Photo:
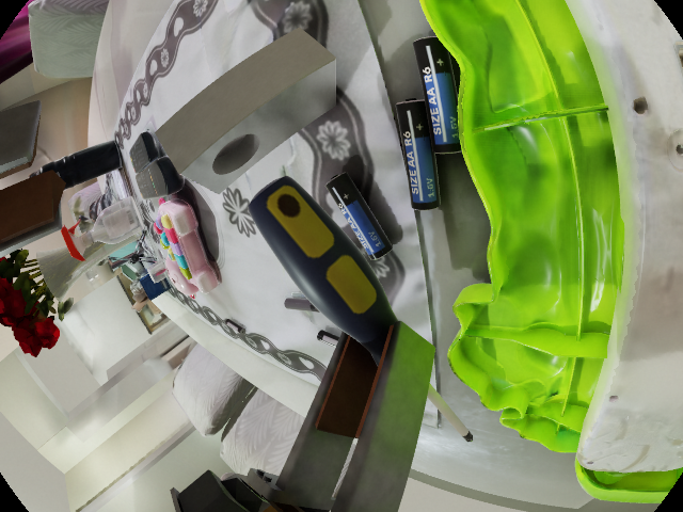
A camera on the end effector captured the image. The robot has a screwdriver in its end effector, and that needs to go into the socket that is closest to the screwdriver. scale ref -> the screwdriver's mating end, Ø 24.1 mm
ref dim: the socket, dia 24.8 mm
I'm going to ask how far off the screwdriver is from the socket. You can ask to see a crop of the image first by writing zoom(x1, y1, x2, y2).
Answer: zoom(180, 30, 520, 370)
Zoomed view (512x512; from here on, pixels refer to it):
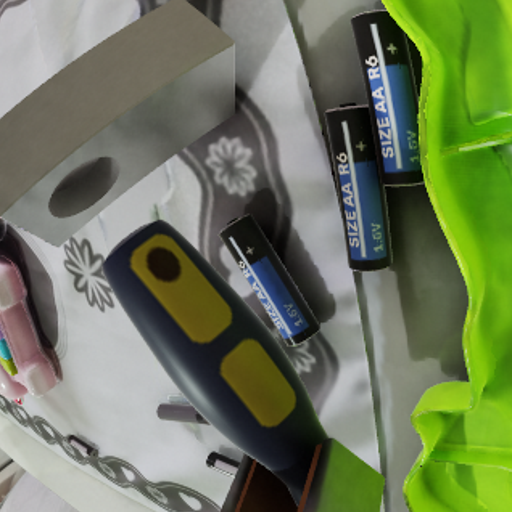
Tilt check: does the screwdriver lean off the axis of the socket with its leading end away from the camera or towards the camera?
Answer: towards
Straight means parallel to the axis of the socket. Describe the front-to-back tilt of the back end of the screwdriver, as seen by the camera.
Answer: Leaning away from the camera
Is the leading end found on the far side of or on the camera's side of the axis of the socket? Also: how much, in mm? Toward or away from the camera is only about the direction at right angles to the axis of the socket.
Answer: 7 mm to the camera's side
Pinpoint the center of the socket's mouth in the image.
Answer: (85, 188)
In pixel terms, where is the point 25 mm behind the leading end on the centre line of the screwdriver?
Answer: (186, 312)
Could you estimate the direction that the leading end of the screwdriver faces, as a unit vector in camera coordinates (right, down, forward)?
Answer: [-0.60, -0.77, -0.24]
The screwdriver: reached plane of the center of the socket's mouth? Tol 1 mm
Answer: no
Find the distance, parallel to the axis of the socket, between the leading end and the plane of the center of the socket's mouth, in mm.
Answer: 24 mm
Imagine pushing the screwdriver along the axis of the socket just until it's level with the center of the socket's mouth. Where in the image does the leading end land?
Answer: (80, 177)
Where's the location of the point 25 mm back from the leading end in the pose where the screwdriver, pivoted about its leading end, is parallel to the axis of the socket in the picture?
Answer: (185, 312)
